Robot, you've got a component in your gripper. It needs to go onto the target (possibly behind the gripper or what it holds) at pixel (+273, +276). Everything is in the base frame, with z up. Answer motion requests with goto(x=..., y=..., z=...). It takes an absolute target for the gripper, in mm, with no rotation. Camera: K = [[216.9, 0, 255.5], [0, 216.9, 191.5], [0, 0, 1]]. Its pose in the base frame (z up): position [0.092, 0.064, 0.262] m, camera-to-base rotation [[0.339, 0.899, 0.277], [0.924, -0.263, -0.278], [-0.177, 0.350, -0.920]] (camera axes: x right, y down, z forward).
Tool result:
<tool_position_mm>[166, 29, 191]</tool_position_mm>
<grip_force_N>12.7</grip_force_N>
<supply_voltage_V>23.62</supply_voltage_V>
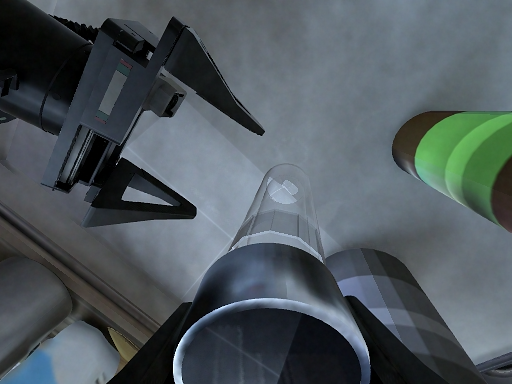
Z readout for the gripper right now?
191
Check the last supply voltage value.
23.62 V
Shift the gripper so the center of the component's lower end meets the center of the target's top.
goto(x=170, y=28, z=166)
